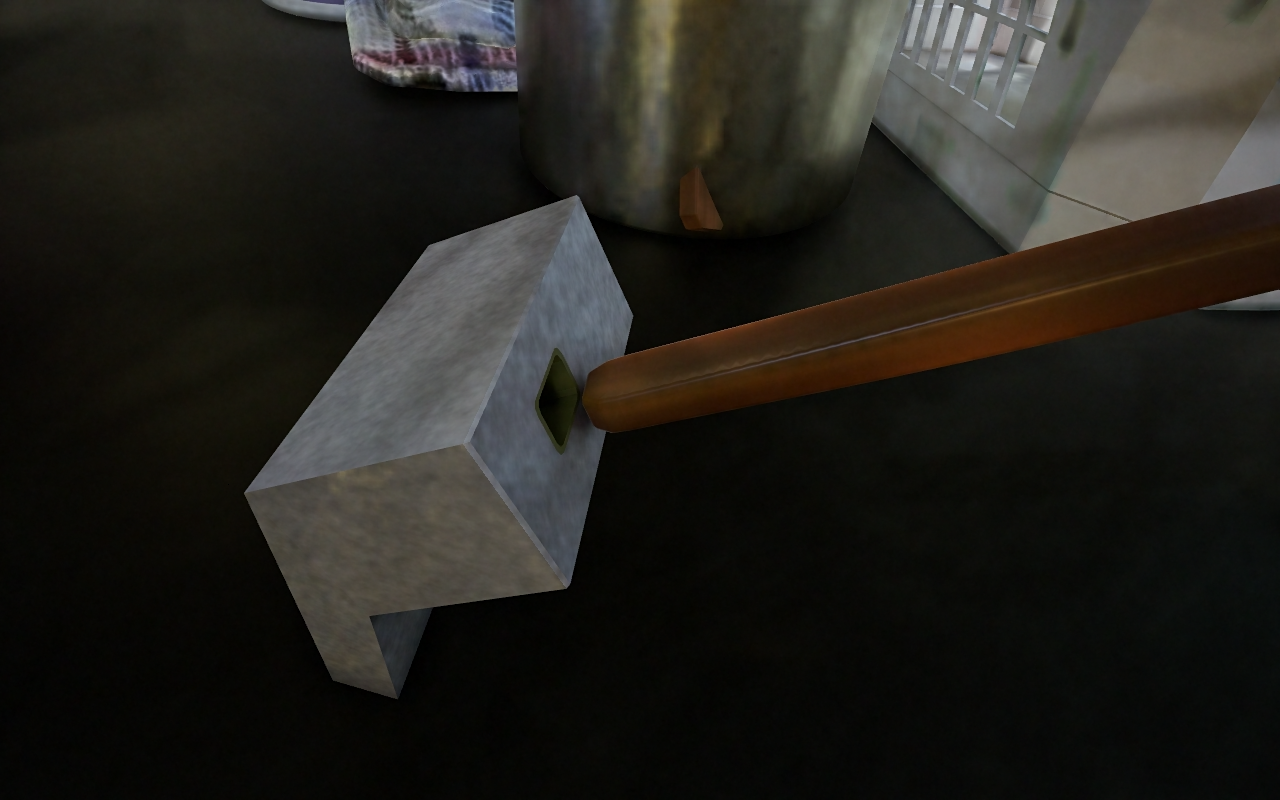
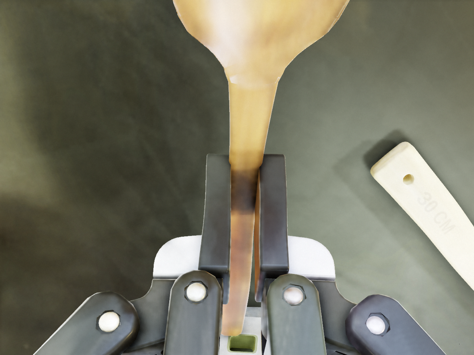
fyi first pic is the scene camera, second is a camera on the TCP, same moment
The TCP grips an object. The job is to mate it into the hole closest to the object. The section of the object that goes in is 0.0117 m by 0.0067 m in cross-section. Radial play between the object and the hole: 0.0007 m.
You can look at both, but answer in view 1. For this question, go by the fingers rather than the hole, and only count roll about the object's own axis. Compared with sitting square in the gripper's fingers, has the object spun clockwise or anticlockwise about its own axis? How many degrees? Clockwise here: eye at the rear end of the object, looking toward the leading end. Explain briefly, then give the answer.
Across its leading end, its midline runs from x=581, y=385 to x=597, y=414
Square in the fingers, that would run from x=581, y=385 to x=597, y=414
So it's rolled about 0°
Final answer: 0°
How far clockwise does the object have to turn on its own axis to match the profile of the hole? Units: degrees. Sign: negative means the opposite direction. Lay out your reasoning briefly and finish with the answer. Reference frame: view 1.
Across its leading end, its midline runs from x=581, y=385 to x=597, y=414
Matched to the hole, that would run from x=581, y=385 to x=597, y=415
So it's rolled about 2° anticlockwise
Final answer: 2
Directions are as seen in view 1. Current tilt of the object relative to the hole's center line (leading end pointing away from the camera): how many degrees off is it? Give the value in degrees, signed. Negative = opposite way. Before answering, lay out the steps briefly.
Leading end at x=589, y=400
50 mm back along its center line: x=935, y=324
If it were straight, that would be at x=934, y=320
The difference has a component of 0.3 px further from the camera
At about 0.69 px/mm, that's 0.3 / 0.69 = 0.4 mm
Its rear end leans asin(0.4 / 50) = 0° that way
Final answer: 0
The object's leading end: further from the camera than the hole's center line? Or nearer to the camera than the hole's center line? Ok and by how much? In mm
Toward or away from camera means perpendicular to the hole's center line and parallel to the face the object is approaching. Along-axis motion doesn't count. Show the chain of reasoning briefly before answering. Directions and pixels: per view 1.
View 1: leading end at x=589, y=400, hole at x=559, y=399
View 2: leading end at x=230, y=330, hole at x=242, y=343
Let g be the gap along the axis, d the offset away from view 1's camera, and s the offset downward in view 1
s ≈ 1.2 mm
In view 1 it looks 4.5 mm out along the axis: 0.91 g + 0.42 d = 4.5
In view 2 it looks -6.8 mm across the axis (right is positive): -0.88 d + 0.47 s = -6.8
Solving: g = 1.1 mm, d = 8.4 mm
Final answer: Further, 8.4 mm
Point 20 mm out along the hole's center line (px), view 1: x=692, y=367
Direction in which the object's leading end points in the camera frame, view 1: [-0.93, 0.20, 0.31]
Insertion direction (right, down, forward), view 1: [-0.92, 0.21, 0.32]
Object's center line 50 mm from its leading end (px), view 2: x=234, y=285
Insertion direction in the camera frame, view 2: [-0.04, 0.62, 0.78]
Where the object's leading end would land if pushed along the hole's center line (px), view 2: x=230, y=331
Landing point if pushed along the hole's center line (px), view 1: x=583, y=401
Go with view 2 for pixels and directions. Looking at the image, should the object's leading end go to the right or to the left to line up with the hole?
Right
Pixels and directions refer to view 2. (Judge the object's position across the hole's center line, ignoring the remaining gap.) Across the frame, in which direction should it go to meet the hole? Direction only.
right
